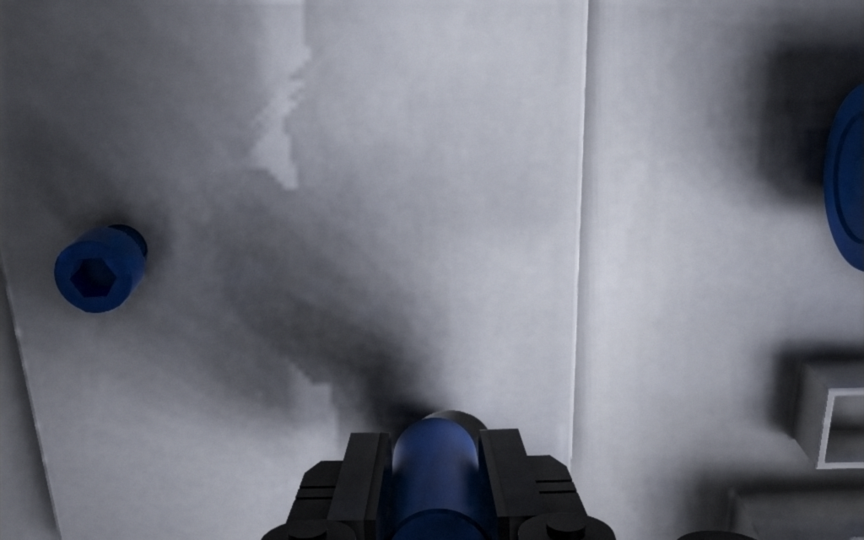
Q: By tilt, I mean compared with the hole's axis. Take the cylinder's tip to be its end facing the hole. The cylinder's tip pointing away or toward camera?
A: away
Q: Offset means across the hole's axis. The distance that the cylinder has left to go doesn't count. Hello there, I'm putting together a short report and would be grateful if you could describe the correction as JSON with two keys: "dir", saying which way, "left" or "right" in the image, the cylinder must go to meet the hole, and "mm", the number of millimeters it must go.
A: {"dir": "right", "mm": 3.0}
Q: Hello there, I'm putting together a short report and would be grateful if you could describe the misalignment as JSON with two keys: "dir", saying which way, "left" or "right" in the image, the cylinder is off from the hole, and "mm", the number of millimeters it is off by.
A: {"dir": "left", "mm": 3.0}
